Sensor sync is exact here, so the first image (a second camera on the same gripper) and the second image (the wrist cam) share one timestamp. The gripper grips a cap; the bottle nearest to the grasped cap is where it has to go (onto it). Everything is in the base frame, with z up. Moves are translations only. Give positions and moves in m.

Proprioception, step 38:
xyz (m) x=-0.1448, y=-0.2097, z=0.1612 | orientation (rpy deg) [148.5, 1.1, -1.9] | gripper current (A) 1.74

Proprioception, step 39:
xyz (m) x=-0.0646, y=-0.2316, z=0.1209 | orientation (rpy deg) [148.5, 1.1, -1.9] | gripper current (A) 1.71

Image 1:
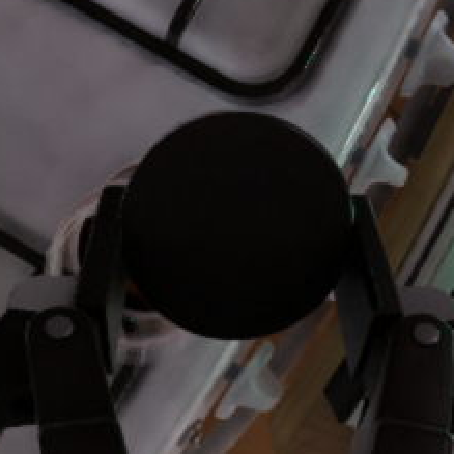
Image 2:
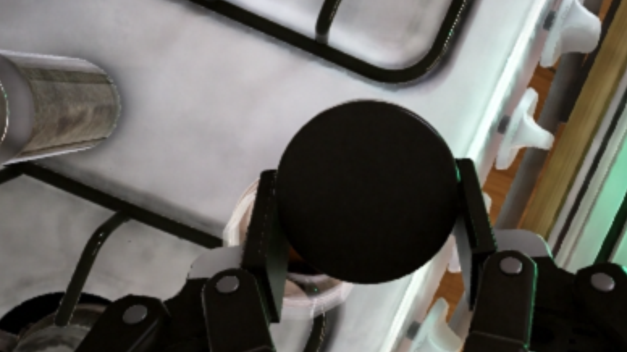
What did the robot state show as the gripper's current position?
x=-0.0646, y=-0.2316, z=0.1209
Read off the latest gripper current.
1.71 A
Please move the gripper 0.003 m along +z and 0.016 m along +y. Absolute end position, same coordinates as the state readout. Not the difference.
x=-0.0646, y=-0.2156, z=0.1239
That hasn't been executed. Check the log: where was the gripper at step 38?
x=-0.1448, y=-0.2097, z=0.1612
